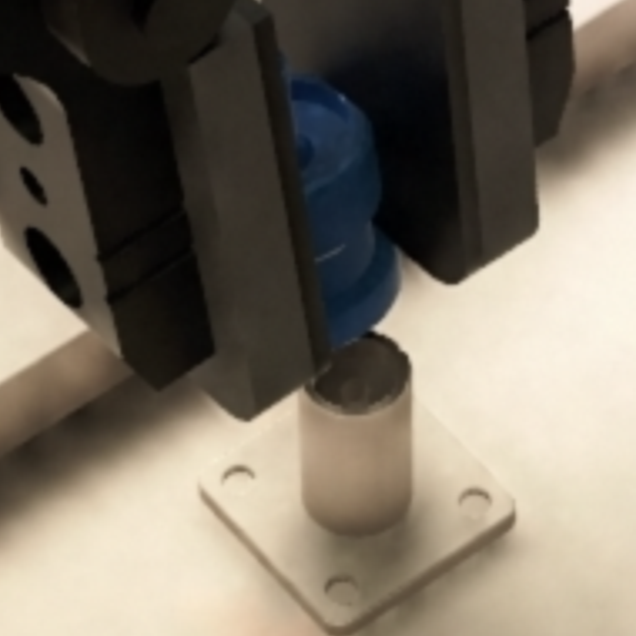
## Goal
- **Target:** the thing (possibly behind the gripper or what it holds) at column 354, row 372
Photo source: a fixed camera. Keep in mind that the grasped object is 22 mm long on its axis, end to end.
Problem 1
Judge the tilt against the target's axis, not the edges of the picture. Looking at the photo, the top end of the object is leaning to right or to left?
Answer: left
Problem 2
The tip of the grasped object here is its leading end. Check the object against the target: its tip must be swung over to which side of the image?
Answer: Left
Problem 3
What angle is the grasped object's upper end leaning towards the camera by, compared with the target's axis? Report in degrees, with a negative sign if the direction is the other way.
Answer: -8
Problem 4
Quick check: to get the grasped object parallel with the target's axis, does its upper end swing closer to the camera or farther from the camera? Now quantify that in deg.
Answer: 8 deg closer
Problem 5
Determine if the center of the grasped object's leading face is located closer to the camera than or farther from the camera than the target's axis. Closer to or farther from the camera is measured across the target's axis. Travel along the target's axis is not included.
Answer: farther
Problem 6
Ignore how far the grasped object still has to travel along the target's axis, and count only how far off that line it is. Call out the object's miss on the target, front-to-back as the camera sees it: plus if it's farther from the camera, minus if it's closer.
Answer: +5.9 mm
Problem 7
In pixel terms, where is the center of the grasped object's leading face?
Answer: x=304, y=291
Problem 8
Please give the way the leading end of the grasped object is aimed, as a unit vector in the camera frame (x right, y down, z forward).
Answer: [0.12, 0.68, 0.73]
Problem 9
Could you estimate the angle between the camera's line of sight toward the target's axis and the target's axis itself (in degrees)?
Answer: 36
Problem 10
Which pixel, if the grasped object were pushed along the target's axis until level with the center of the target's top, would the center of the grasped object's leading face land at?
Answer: x=305, y=306
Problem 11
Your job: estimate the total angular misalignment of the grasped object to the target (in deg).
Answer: 11
